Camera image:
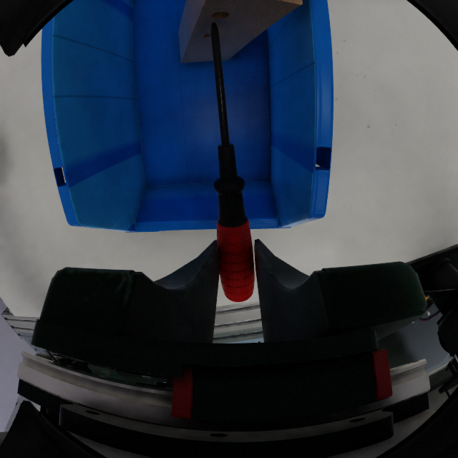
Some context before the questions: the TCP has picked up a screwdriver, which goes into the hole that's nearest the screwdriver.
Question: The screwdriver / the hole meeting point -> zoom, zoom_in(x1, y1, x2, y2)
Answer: zoom_in(160, 0, 260, 100)
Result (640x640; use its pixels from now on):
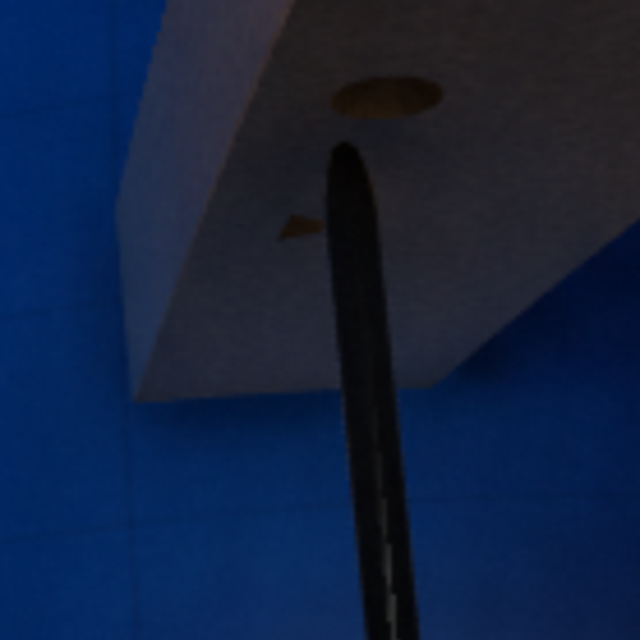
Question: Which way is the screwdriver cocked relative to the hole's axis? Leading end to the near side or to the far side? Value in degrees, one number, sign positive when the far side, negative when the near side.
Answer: -1.6
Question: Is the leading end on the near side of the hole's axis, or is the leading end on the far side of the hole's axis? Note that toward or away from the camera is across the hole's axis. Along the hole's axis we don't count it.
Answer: Far side
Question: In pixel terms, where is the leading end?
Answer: (343,144)
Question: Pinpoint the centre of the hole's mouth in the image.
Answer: (386,98)
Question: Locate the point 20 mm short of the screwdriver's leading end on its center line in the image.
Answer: (366,373)
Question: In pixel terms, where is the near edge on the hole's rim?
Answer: (385,76)
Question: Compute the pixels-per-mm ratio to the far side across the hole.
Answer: 5.0
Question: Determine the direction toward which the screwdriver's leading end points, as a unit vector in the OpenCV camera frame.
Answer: [-0.09, -0.87, -0.48]
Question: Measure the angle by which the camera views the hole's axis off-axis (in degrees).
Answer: 65.2
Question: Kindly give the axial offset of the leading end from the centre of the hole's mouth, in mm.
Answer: 2.1
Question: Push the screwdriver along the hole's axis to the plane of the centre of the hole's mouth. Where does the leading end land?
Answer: (341,121)
